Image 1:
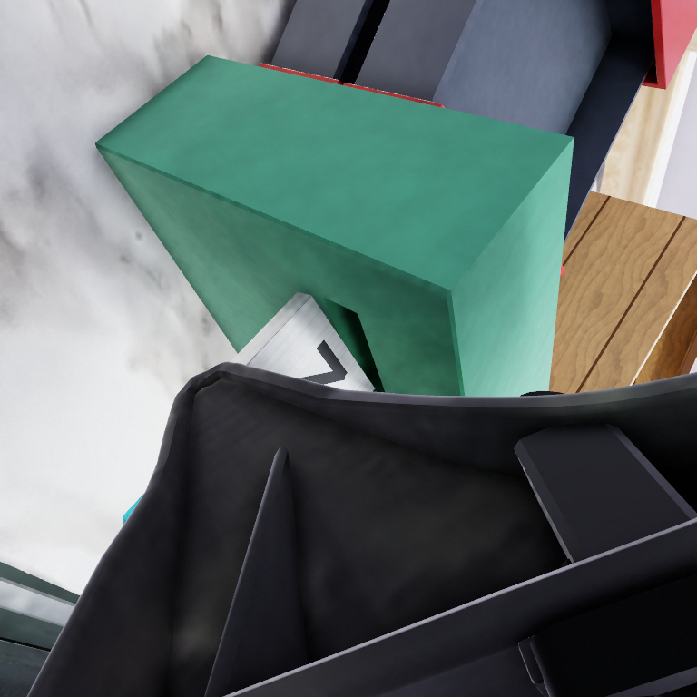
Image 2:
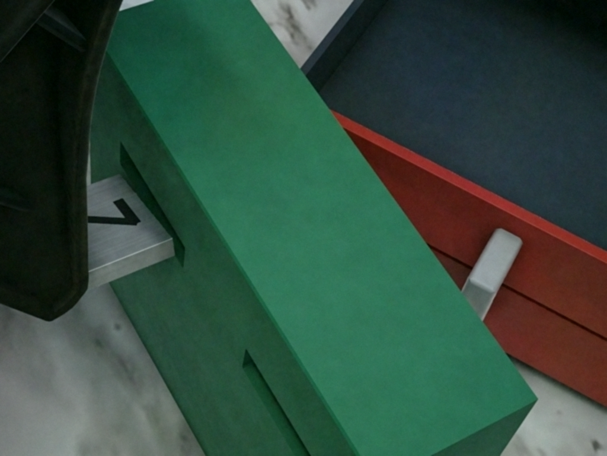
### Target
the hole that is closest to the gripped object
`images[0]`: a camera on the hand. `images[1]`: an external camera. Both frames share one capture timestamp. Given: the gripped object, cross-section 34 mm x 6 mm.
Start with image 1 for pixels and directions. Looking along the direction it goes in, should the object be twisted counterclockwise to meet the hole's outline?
No.
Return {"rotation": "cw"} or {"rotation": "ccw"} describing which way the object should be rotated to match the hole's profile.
{"rotation": "cw"}
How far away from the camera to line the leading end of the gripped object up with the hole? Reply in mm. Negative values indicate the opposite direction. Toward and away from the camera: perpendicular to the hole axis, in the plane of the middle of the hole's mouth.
-2.0
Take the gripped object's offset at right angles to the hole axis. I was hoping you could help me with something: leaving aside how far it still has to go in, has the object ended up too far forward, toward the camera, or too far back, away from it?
back
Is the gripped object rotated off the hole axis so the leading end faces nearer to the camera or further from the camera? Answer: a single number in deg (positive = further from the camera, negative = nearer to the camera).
0.0
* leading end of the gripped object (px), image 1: (338, 342)
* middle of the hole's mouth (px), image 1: (358, 353)
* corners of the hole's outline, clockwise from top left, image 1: (323, 296), (357, 313), (388, 400), (359, 384)
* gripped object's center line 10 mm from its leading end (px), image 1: (313, 371)
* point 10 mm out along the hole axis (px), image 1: (333, 382)
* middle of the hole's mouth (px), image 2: (151, 203)
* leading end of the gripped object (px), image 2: (146, 213)
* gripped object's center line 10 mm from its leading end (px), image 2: (112, 226)
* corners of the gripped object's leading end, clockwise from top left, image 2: (119, 173), (173, 238), (175, 255), (122, 190)
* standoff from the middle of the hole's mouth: 0.5 mm
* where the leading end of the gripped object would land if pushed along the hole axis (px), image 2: (148, 212)
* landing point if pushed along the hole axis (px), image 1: (339, 341)
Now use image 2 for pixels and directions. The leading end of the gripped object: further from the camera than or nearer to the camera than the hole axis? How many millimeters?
5.5 mm further
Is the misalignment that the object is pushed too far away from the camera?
Yes
